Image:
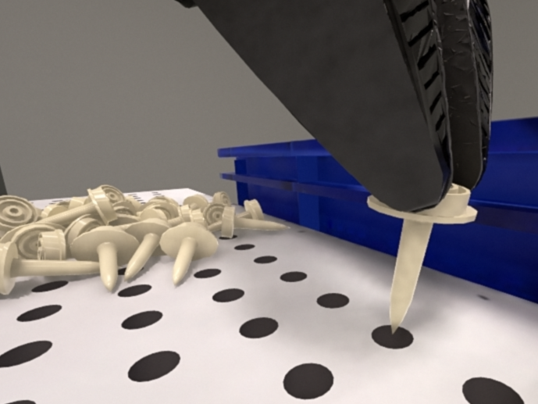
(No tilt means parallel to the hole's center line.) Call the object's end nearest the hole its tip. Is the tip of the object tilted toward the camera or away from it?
away
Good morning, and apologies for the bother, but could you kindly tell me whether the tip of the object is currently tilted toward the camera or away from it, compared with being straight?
Away
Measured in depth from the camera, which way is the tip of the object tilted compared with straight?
Away from the camera
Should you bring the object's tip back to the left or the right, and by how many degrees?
The right, 9°
